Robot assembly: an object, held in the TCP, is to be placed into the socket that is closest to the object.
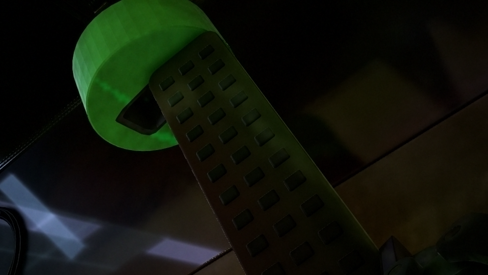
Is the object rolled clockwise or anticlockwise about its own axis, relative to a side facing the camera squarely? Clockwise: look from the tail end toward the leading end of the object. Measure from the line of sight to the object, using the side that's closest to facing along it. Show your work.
Across its leading end, its midline runs from [158, 83] to [214, 39]
Square to the camera, that would run from [155, 80] to [216, 42]
So it's rolled about 9° anticlockwise
So: Anticlockwise
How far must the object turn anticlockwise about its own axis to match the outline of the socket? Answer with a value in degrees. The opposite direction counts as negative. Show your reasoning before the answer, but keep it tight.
Across its leading end, its midline runs from [158, 83] to [214, 39]
Matched to the socket, that would run from [161, 86] to [211, 36]
So it's rolled about 8° clockwise
So: 8
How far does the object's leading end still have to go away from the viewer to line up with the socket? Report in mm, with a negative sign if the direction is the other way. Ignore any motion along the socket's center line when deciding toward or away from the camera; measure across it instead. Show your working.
Leading end at [186, 61], socket at [166, 94]
Gap along the axis ≈ 1.7 mm
Pushed straight in, it lands at [184, 59]
Its miss has a component of 21.9 px toward the viewer
Scale that way ≈ 1.32 px/mm
Offset = 21.9 / 1.32 = 16.6 mm
So: 16.6
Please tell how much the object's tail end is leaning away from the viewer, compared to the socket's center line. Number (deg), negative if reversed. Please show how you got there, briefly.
If it were straight, the object would be seen about 42° from end-on
It's seen about 41° from end-on
Its tail end leans 42 - 41 = 1° toward the viewer, so its leading end points away from the viewer
So: -1
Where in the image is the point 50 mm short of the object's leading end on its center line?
[222, 120]
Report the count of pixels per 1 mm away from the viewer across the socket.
1.3
